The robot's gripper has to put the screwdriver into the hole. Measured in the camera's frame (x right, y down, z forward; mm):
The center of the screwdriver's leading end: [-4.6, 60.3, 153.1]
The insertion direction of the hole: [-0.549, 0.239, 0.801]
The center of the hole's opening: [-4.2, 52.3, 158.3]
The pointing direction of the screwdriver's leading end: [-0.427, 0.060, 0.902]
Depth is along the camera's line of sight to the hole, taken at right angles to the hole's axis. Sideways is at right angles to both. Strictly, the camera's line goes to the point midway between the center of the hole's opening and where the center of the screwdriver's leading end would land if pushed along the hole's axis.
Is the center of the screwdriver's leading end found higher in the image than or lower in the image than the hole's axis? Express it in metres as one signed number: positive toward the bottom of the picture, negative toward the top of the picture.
0.0093
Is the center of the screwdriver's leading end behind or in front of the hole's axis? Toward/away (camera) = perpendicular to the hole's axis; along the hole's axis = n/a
in front
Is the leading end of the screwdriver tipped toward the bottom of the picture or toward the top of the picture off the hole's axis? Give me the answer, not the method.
up
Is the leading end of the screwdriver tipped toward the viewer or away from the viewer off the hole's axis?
away
